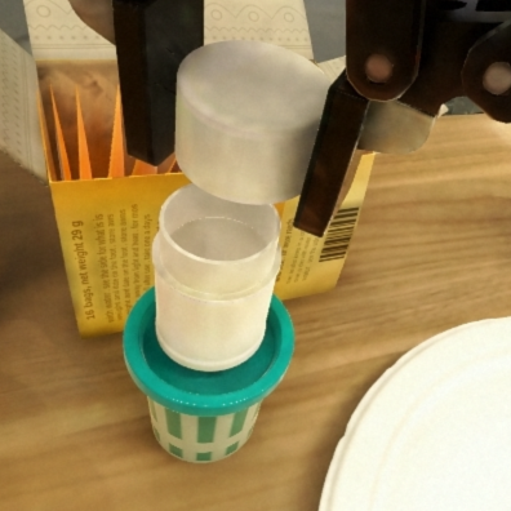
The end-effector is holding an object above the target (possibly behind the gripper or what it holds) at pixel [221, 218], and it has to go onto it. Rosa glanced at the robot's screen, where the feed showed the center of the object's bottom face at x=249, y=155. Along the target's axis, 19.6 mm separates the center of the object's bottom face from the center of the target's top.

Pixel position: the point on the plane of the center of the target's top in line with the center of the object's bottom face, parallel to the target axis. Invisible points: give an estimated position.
x=242, y=216

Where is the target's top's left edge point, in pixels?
x=158, y=211

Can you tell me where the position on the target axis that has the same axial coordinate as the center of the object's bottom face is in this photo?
x=226, y=156

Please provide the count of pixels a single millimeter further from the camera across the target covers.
2.8

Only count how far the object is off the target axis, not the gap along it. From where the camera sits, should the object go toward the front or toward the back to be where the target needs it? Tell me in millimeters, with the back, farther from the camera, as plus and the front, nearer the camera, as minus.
-1.6 mm

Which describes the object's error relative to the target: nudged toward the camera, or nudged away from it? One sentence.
It's nudged away from the camera.

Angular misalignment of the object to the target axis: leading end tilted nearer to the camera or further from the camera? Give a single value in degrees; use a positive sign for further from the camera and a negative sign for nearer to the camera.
0.9

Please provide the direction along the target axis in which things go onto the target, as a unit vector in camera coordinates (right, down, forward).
[-0.23, 0.66, 0.72]

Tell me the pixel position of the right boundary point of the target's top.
x=281, y=224

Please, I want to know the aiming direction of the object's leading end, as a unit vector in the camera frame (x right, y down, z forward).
[-0.24, 0.65, 0.72]
